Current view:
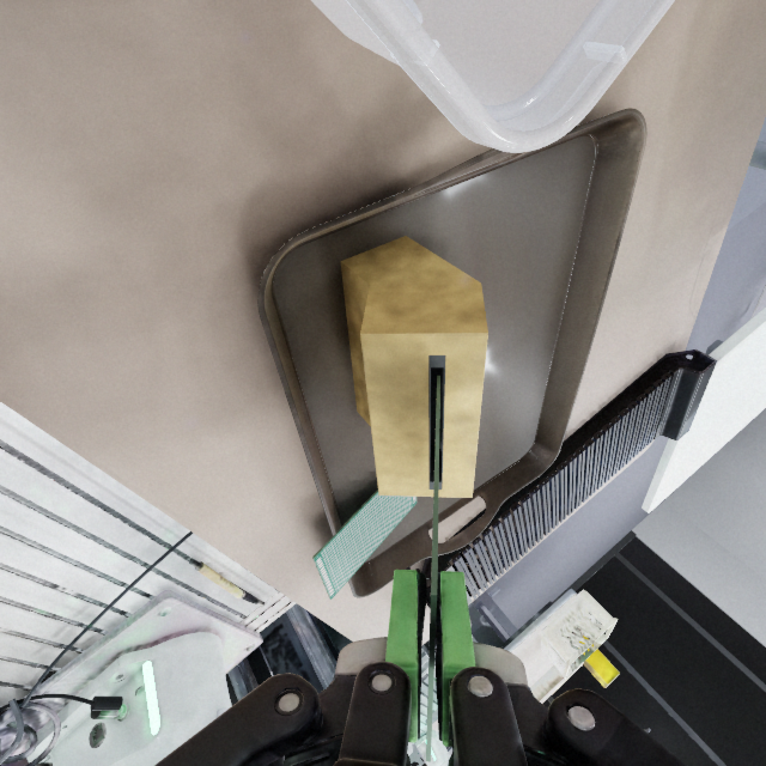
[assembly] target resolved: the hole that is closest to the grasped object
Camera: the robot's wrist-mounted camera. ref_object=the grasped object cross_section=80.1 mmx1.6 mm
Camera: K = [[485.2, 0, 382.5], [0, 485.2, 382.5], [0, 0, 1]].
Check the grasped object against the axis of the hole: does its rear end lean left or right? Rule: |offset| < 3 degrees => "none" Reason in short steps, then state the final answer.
Leading end at (436, 446)
50 mm back along its center line: (434, 516)
If it were straight, that would be at (436, 534)
The difference has a component of 1.9 px left
At about 2.39 px/mm, that's 1.9 / 2.39 = 0.8 mm
Its rear end leans asin(0.8 / 50) = 1° that way, so its leading end points right
Answer: none
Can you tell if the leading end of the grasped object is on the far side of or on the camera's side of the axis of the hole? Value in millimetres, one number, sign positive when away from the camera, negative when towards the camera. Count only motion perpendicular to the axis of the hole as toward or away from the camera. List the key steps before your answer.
Leading end at (436, 446), hole at (436, 431)
Gap along the axis ≈ 9.5 mm
Pushed straight in, it lands at (436, 432)
Its miss has a component of 1.1 px away from the camera
Scale that way ≈ 1.32 px/mm
Offset = 1.1 / 1.32 = 0.8 mm
Answer: 0.8
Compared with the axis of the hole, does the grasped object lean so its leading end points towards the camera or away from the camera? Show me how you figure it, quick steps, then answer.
If it were straight, the grasped object would be seen about 49° from end-on
It's seen about 35° from end-on
Its rear end leans 49 - 35 = 14° towards the camera, so its leading end points away from the camera
Answer: away
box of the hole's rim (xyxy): [430, 367, 444, 482]
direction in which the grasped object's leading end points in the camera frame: [0.11, -0.47, 0.88]
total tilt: 13 degrees
